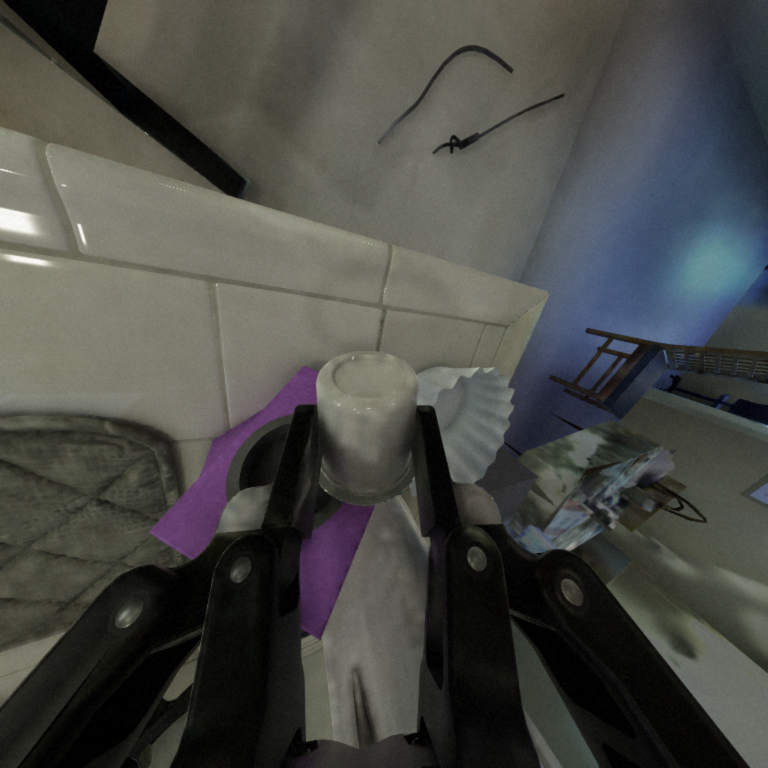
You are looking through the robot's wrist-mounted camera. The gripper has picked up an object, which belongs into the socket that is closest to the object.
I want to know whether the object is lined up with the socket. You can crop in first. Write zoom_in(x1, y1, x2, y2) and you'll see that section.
zoom_in(190, 230, 580, 620)
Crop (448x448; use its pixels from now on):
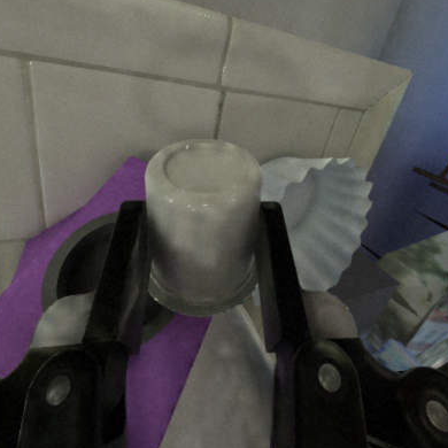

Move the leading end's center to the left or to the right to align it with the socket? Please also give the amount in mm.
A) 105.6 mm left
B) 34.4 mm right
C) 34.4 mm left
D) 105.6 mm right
C

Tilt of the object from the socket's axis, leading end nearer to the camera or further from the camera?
nearer

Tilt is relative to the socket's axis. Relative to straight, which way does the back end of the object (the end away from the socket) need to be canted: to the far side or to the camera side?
Camera side

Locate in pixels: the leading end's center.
(202, 254)

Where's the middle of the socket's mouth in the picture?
(120, 271)

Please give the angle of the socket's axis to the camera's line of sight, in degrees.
20

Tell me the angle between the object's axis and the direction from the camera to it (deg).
35

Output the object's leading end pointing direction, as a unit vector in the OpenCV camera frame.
[-0.07, 0.78, 0.62]

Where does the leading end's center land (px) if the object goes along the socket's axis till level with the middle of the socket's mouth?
(199, 268)

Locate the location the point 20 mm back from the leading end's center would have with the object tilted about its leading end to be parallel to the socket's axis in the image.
(207, 234)

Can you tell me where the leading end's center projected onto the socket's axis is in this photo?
(112, 257)

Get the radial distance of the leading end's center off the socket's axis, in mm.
35.0
